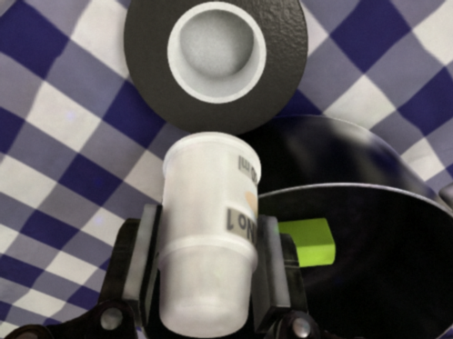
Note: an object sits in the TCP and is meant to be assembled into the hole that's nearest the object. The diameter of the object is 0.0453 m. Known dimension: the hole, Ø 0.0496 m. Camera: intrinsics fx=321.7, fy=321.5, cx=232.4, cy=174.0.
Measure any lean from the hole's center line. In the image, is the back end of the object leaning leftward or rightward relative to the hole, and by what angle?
Leftward, 1.8°
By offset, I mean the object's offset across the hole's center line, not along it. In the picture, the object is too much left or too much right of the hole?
Too much left
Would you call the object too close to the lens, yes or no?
No
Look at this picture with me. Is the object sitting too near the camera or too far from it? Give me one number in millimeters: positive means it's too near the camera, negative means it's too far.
-34 mm
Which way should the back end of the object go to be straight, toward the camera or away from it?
Toward the camera, by 10.7°.
